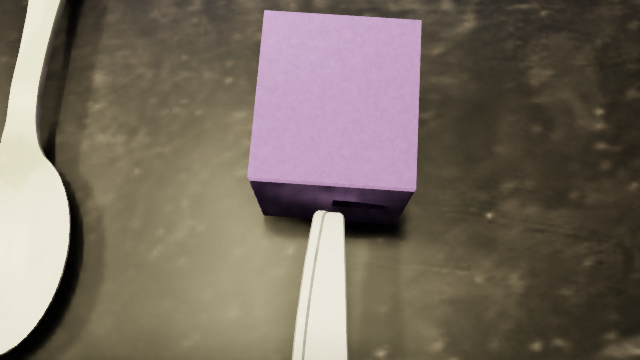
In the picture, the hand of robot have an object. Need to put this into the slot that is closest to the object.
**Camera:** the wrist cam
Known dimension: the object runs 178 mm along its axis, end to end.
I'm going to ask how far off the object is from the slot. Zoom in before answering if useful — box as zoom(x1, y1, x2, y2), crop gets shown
zoom(210, 150, 420, 360)
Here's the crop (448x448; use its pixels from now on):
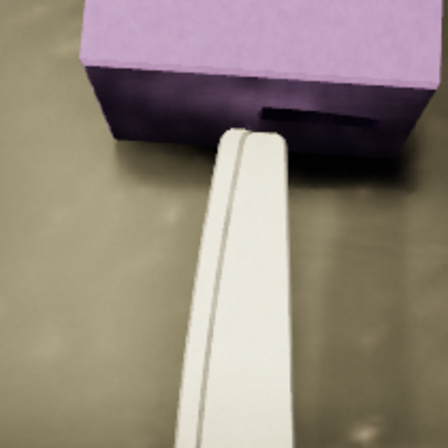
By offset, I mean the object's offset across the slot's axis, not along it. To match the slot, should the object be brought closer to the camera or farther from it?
Farther
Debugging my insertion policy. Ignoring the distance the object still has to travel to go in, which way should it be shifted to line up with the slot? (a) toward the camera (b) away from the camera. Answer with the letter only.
b
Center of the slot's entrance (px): (319, 117)
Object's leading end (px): (254, 133)
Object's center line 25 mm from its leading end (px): (237, 371)
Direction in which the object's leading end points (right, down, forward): [0.07, -0.96, 0.26]
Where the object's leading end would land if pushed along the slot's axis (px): (255, 110)
